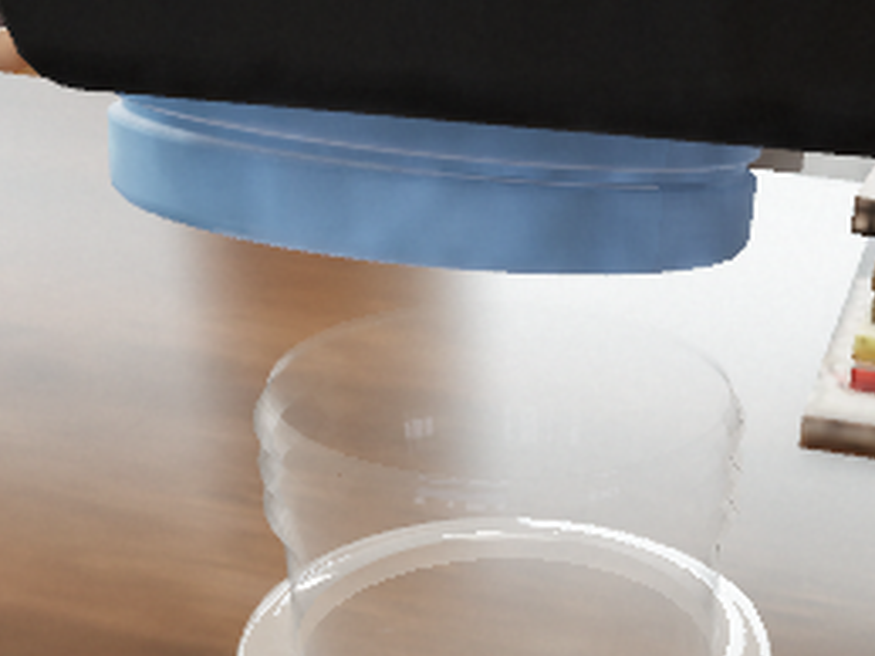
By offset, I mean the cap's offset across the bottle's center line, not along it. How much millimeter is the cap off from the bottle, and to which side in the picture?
3 mm to the left
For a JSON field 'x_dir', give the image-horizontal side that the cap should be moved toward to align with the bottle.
right
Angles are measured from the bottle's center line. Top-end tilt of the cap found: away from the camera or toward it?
The top end is tilted 8° away from the camera.
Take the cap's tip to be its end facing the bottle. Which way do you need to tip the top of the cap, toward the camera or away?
toward
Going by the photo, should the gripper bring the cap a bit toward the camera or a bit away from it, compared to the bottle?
A bit away from the camera, 3 mm.
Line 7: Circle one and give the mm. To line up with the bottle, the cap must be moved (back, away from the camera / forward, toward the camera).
Back, away from the camera, 3 mm
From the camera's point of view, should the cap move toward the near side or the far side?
Toward the far side.
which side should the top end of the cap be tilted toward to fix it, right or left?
left
